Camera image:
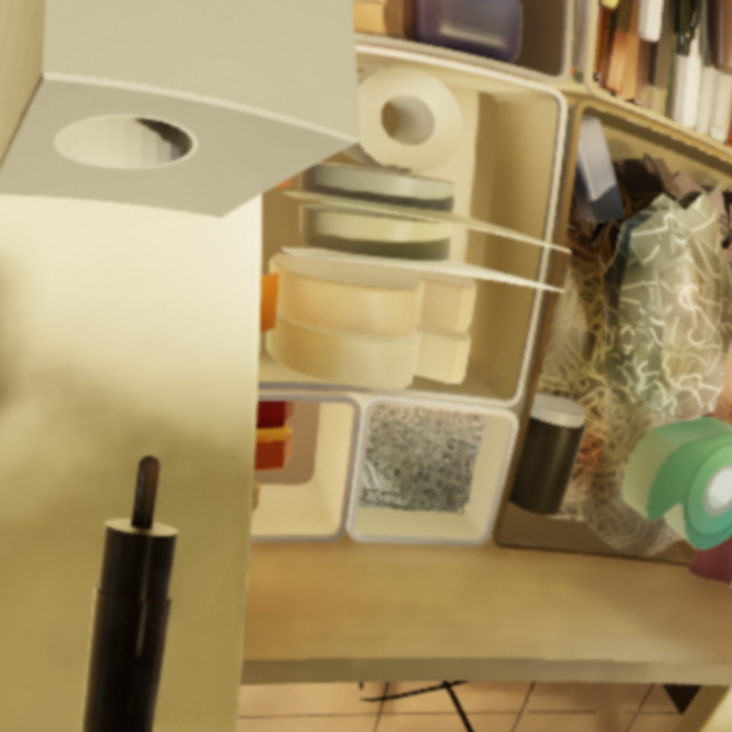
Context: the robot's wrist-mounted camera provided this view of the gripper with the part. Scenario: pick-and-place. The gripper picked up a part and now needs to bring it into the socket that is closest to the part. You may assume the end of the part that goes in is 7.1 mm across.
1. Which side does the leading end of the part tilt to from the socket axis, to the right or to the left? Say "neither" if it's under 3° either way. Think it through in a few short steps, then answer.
Leading end at x=150, y=455
20 mm back along its center line: x=123, y=668
If it were straight, that would be at x=145, y=677
The difference has a component of 21.6 px to the left
At about 10.83 px/mm, that's 21.6 / 10.83 = 2.0 mm
Its back end leans asin(2.0 / 20) = 6° that way, so its leading end points to the right
Final answer: right
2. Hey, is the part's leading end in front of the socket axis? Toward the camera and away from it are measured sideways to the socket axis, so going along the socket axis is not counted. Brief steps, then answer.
Leading end at x=150, y=455, socket at x=126, y=143
Gap along the axis ≈ 31.3 mm
Pushed straight in, it lands at x=156, y=125
Its miss has a component of 19.2 px toward the viewer
Scale that way ≈ 4.34 px/mm
Offset = 19.2 / 4.34 = 4.4 mm
Final answer: yes
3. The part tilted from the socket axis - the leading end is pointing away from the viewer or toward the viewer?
toward
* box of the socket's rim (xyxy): [59, 116, 192, 167]
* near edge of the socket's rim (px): x=125, y=116
